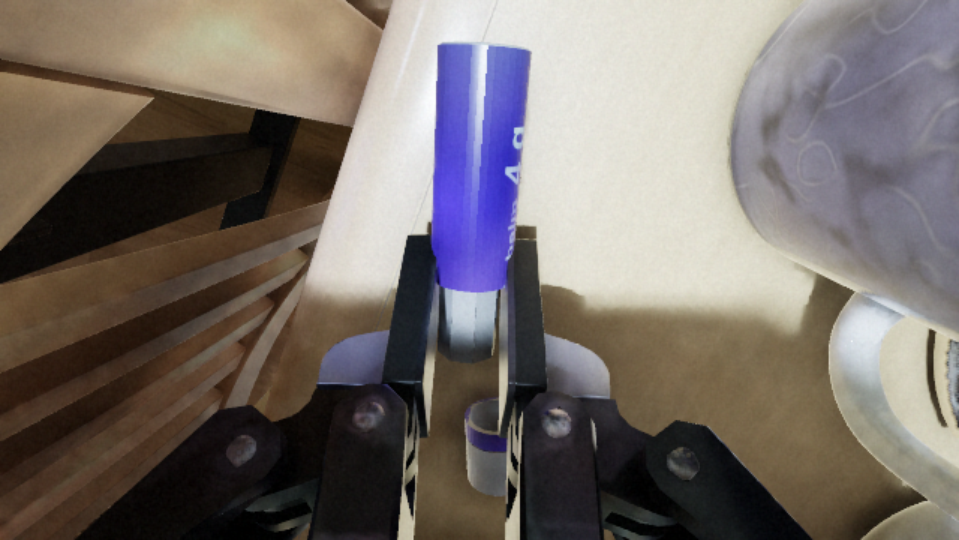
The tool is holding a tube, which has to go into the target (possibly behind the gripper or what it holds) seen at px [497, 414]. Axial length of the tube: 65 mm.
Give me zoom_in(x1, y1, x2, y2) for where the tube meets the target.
zoom_in(250, 100, 690, 540)
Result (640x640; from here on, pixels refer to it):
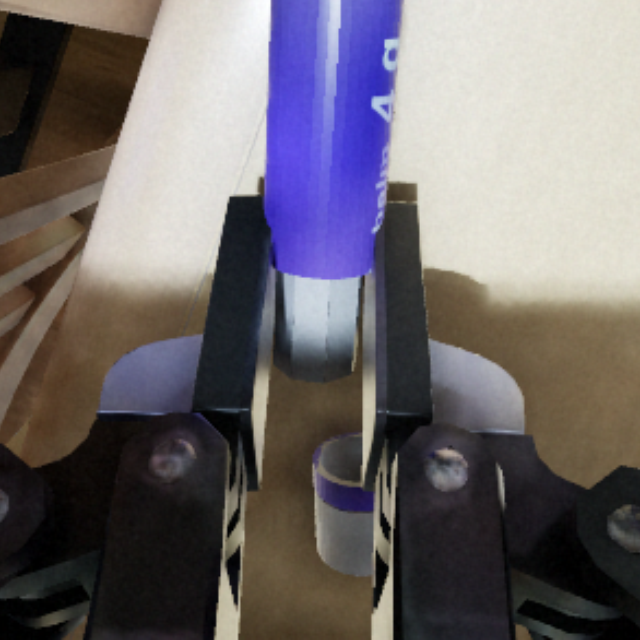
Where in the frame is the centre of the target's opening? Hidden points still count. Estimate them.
(359, 457)
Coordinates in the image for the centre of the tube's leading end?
(314, 361)
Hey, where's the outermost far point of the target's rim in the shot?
(358, 435)
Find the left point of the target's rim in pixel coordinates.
(319, 458)
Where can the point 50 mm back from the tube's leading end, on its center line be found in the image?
(335, 40)
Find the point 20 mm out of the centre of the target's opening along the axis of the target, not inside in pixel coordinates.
(358, 362)
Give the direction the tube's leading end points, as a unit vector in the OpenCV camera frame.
[-0.07, 0.94, 0.34]
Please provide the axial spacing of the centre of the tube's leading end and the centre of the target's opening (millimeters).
27.2 mm
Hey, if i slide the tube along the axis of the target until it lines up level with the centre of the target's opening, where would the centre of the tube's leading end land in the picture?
(319, 504)
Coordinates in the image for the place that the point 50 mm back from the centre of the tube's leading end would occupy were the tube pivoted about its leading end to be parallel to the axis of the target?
(304, 38)
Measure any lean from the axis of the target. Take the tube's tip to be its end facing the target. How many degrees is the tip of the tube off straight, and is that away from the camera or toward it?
2°, away from the camera
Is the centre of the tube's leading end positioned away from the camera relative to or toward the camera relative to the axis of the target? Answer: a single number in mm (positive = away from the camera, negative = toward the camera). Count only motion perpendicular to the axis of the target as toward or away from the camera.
-13.5
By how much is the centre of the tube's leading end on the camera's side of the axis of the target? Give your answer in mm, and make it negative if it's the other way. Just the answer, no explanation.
+13.5
